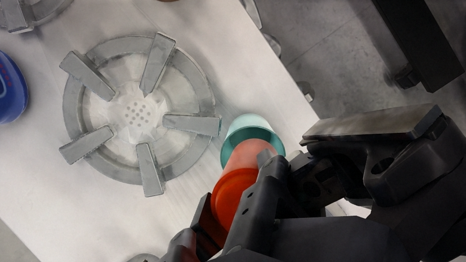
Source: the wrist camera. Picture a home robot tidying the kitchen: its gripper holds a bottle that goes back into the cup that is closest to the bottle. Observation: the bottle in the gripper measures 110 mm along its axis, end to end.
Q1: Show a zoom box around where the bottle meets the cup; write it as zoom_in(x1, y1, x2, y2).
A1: zoom_in(220, 120, 330, 230)
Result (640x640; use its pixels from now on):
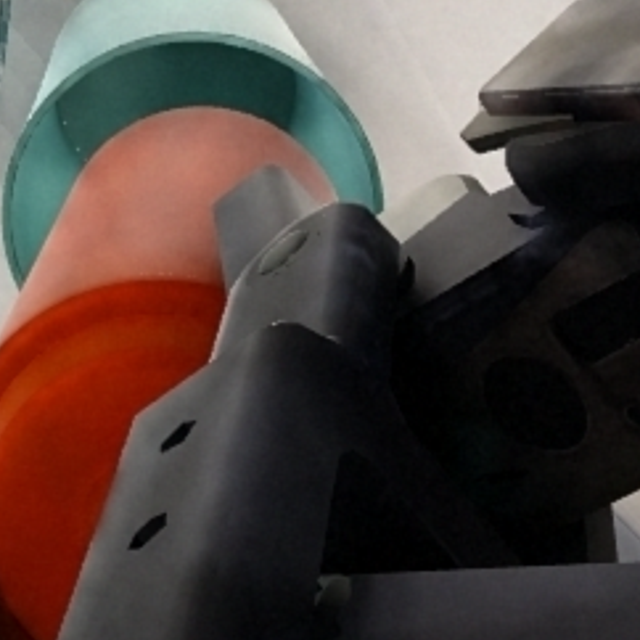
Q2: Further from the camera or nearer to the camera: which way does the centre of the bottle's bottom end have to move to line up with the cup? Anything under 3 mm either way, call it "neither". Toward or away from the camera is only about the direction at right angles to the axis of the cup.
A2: neither
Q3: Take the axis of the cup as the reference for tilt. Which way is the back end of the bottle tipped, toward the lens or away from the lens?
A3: Toward the lens
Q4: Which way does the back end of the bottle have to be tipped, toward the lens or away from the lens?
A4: Away from the lens
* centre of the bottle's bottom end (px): [203, 245]
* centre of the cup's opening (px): [192, 218]
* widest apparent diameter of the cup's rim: 364 px
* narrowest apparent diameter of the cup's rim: 345 px
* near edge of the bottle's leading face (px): [184, 105]
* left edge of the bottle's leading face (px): [63, 262]
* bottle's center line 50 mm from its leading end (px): [183, 368]
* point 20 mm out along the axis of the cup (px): [199, 272]
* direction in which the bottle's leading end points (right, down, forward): [0.10, -0.15, 0.98]
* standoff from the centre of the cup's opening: 11.0 mm
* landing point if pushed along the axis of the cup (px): [199, 216]
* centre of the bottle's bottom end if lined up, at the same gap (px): [196, 247]
